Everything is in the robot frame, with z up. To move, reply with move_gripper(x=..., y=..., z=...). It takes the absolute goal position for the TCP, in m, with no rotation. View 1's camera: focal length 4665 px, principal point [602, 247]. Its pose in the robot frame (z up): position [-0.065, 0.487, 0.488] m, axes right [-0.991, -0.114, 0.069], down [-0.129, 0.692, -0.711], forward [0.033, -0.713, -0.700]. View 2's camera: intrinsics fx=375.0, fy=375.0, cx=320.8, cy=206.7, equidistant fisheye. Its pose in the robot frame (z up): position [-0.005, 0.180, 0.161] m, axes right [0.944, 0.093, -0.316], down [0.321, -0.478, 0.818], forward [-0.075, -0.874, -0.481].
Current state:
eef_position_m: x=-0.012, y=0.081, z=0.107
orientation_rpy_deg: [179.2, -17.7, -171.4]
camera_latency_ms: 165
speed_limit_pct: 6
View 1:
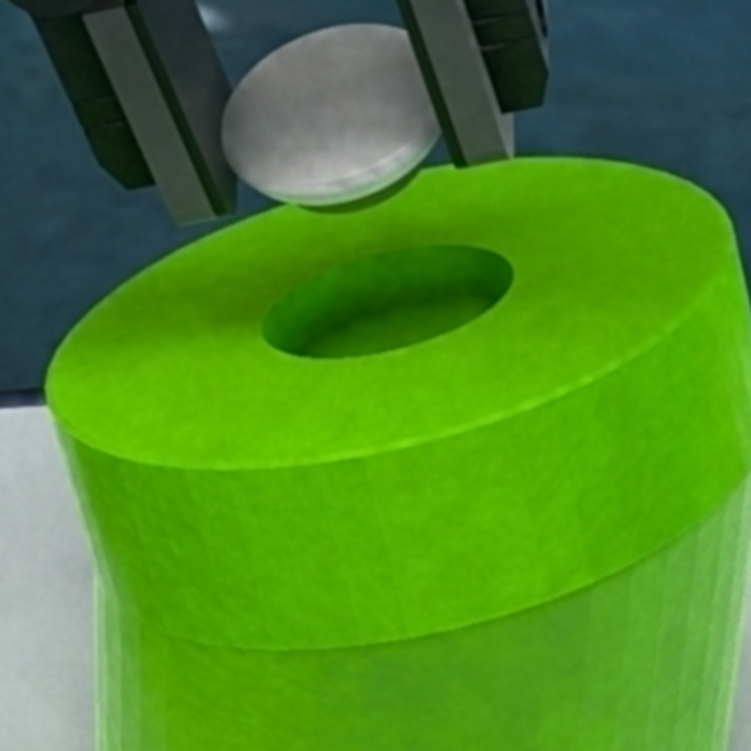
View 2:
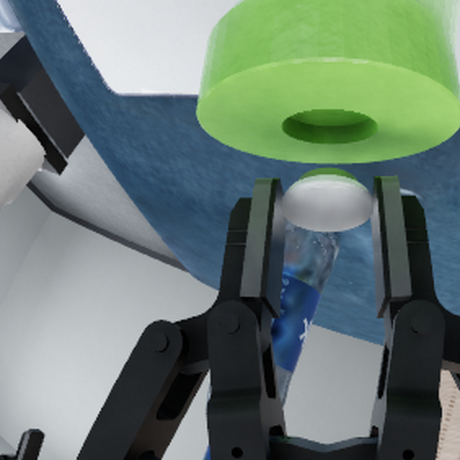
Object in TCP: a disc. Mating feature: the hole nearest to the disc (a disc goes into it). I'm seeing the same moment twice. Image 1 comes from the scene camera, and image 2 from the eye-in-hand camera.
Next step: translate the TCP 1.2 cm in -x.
move_gripper(x=-0.024, y=0.081, z=0.107)

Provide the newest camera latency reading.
165 ms
